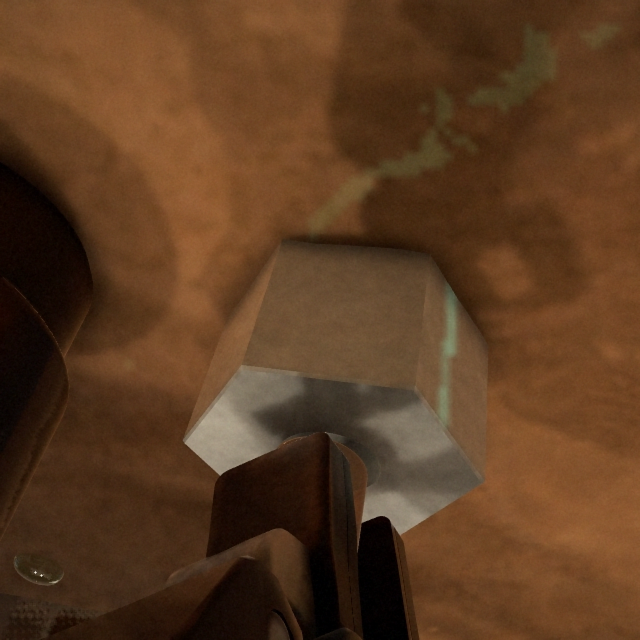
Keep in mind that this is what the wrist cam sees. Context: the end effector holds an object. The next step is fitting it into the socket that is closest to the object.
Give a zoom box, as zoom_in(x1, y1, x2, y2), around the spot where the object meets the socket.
zoom_in(180, 320, 410, 550)
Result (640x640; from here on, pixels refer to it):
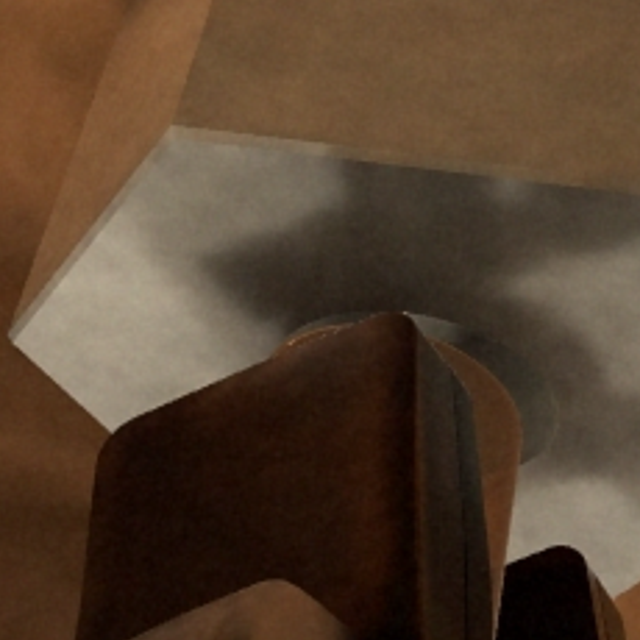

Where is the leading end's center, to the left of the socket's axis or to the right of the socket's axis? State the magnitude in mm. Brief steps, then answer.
Leading end at (389, 407), socket at (414, 397)
Gap along the axis ≈ 2.3 mm
Pushed straight in, it lands at (395, 379)
Its miss has a component of 22.4 px left
Scale that way ≈ 14.64 px/mm
Offset = 22.4 / 14.64 = 1.5 mm
So: 1.5 mm left

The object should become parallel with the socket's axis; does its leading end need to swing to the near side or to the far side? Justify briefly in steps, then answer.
Leading end at (389, 407)
10 mm back along its center line: (361, 530)
If it were straight, that would be at (362, 539)
The difference has a component of 8.0 px to the near side
At about 7.71 px/mm, that's 8.0 / 7.71 = 1.0 mm
Its tail end leans asin(1.0 / 10) = 6° that way, so its leading end points to the far side
So: near side

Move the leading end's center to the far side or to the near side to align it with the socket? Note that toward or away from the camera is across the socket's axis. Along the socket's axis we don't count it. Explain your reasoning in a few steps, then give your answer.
Leading end at (389, 407), socket at (414, 397)
Gap along the axis ≈ 2.3 mm
Pushed straight in, it lands at (395, 379)
Its miss has a component of 13.8 px to the near side
Scale that way ≈ 7.99 px/mm
Offset = 13.8 / 7.99 = 1.7 mm
So: far side

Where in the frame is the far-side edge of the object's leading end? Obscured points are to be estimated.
(373, 487)

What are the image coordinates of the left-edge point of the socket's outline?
(270, 367)

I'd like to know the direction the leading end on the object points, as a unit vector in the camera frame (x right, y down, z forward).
[0.18, -0.63, 0.75]

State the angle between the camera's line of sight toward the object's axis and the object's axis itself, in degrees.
52
